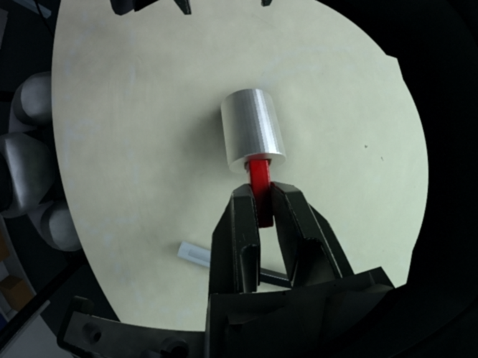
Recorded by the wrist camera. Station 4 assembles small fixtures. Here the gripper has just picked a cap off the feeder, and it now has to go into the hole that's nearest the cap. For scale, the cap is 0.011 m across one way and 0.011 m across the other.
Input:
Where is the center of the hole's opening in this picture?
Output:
(257, 164)
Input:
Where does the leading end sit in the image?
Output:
(256, 163)
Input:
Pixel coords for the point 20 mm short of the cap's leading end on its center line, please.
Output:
(260, 199)
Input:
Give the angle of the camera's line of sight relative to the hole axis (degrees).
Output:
71
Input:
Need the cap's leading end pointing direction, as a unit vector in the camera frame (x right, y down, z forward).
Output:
[-0.07, -0.96, 0.27]
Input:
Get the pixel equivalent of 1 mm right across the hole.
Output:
1.7
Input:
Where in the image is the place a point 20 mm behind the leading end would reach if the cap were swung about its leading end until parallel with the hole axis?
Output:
(262, 199)
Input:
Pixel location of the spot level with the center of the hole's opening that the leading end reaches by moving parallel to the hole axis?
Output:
(256, 161)
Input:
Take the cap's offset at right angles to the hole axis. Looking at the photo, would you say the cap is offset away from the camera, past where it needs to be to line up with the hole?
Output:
No
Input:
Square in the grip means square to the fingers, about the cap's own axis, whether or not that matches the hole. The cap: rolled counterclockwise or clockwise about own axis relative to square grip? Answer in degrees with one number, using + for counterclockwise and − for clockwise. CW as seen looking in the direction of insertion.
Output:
-8
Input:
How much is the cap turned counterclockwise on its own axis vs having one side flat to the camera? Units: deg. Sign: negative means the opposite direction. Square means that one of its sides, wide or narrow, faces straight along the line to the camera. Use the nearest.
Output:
-14
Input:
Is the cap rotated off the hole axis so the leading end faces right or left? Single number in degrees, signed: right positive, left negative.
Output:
4
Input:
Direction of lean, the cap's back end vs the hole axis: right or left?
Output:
Left
